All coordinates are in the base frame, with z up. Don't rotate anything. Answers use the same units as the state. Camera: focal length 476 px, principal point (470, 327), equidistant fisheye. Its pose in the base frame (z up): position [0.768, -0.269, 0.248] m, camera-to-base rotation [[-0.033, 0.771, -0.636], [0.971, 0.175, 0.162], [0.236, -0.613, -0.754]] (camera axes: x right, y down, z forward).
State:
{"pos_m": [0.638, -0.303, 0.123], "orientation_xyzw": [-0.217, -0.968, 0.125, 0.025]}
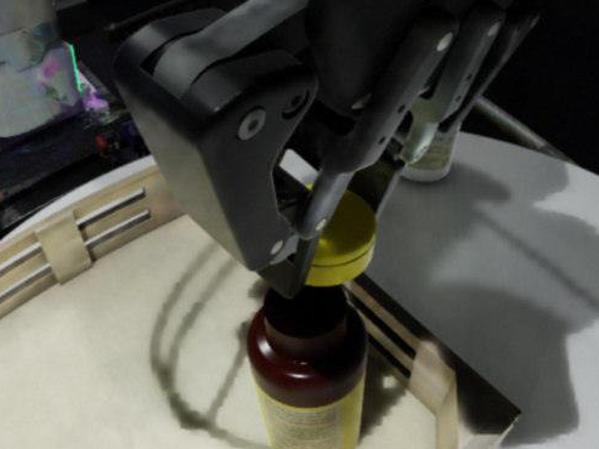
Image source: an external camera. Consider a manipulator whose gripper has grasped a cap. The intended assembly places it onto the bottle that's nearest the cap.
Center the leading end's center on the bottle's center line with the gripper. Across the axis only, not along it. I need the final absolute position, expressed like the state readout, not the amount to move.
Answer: [0.655, -0.304, 0.123]
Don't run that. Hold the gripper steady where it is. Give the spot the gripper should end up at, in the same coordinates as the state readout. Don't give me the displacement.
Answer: [0.638, -0.303, 0.123]
